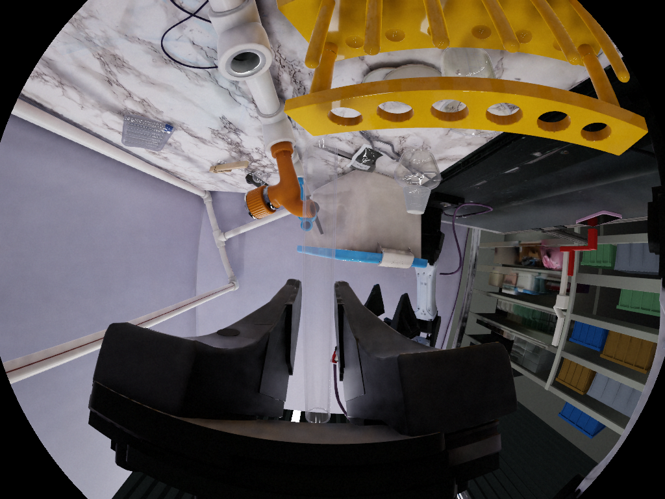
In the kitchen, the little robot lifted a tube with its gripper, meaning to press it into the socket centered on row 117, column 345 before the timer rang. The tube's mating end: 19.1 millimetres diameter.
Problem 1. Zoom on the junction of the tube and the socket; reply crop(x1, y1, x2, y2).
crop(250, 50, 430, 230)
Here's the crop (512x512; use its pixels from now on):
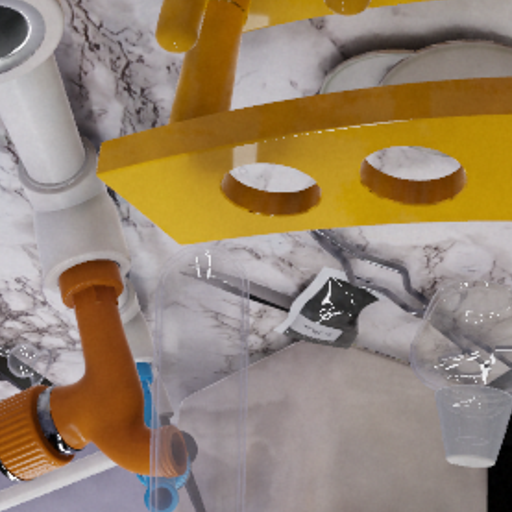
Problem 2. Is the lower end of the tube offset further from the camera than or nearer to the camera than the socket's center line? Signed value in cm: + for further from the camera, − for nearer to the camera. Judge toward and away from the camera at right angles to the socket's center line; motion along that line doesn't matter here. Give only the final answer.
-0.03
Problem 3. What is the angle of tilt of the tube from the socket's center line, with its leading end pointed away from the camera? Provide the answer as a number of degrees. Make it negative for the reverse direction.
-7
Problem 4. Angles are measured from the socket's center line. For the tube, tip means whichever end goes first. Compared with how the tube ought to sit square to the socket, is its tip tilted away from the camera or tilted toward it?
Toward it
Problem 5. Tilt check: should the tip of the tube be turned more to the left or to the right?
right
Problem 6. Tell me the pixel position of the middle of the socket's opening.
(270, 191)
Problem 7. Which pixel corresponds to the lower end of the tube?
(204, 246)
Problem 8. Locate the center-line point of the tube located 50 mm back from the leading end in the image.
(197, 479)
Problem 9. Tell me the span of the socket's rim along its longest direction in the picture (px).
100 px
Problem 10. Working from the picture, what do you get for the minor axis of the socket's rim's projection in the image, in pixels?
50 px
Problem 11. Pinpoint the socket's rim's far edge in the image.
(265, 215)
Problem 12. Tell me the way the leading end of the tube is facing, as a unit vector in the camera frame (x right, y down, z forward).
[0.03, -0.99, -0.12]
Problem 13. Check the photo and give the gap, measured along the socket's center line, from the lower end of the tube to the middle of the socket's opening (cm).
1.66 cm
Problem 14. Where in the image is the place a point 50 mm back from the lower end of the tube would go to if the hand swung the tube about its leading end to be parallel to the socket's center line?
(172, 475)
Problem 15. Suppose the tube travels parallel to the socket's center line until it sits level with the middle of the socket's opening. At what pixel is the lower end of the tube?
(214, 183)
